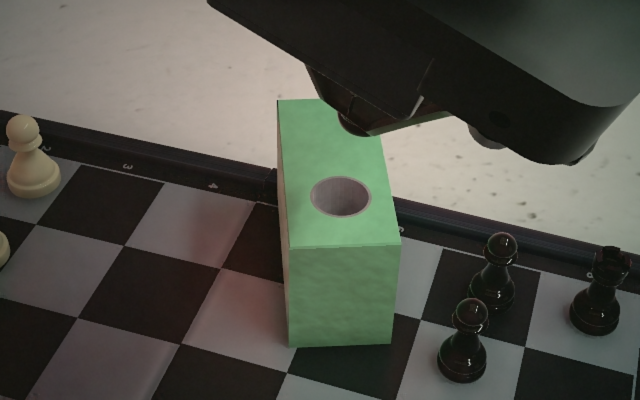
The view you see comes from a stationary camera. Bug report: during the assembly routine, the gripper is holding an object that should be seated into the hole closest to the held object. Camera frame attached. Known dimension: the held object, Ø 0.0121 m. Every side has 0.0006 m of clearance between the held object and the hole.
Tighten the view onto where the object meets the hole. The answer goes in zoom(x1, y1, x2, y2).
zoom(250, 40, 450, 240)
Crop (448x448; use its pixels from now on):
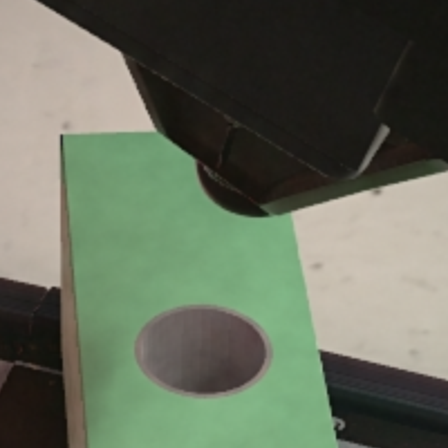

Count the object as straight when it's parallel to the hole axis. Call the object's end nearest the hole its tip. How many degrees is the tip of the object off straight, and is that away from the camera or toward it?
15°, away from the camera

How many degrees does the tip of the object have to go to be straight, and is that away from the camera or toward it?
15°, toward the camera

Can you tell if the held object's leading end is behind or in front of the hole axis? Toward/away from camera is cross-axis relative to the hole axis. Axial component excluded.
in front

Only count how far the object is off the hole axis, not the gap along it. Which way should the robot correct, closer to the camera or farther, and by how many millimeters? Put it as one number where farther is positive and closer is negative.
+2.8 mm

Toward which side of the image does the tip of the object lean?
Right

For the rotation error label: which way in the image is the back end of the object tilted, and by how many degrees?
Left, 3°

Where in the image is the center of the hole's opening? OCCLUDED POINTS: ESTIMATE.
x=203, y=350

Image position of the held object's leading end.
x=258, y=168

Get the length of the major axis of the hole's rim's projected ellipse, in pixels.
125 px

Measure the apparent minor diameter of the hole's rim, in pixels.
85 px

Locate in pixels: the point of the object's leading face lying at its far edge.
x=260, y=119

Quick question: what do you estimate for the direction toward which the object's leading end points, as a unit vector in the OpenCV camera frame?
[0.05, 0.53, 0.85]

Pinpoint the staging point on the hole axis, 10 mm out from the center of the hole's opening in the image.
x=207, y=279

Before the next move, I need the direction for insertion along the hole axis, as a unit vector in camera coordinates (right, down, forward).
[-0.02, 0.73, 0.68]

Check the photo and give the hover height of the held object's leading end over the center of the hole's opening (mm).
26.9 mm

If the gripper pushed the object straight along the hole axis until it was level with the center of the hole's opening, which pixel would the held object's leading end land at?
x=245, y=371
